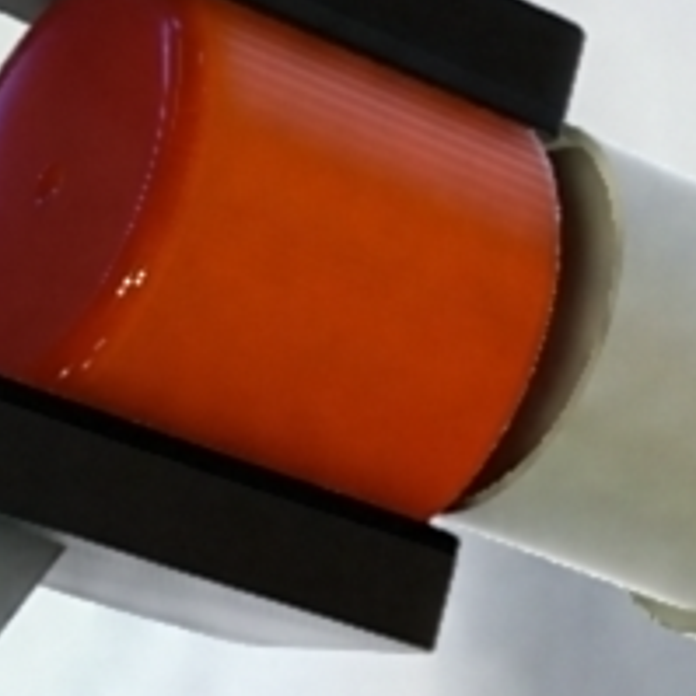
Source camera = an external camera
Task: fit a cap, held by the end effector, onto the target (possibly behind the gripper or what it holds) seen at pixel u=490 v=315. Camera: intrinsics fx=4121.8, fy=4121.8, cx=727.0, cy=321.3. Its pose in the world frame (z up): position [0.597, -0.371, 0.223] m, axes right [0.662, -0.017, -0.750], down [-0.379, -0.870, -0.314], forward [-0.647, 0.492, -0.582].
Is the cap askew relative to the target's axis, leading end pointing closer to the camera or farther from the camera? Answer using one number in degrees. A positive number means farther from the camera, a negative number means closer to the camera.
-0.4
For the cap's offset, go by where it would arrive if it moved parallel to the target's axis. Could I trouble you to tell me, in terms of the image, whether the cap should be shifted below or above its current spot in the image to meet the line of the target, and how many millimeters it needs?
Above, 2.3 mm
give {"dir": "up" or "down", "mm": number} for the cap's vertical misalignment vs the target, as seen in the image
{"dir": "down", "mm": 2.3}
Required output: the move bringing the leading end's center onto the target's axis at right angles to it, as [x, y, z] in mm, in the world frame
[4.4, -0.3, 0.0]
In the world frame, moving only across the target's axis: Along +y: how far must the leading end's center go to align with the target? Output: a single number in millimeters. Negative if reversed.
-0.3
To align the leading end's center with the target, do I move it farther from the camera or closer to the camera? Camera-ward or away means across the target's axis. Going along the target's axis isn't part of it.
closer
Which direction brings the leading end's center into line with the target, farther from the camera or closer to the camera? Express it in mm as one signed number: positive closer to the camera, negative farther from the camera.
+3.8
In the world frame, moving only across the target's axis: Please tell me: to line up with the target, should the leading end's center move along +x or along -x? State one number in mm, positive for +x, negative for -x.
+4.4
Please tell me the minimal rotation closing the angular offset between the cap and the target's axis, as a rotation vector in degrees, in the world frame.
[0, 0, 0]
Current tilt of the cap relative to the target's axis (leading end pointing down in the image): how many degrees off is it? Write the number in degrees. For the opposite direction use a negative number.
0.0
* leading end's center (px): (413, 328)
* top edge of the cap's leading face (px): (501, 107)
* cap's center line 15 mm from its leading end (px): (194, 242)
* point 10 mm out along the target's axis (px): (347, 258)
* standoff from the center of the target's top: 2.1 mm
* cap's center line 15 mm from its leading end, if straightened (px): (195, 242)
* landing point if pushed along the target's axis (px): (442, 339)
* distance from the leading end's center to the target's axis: 4.4 mm
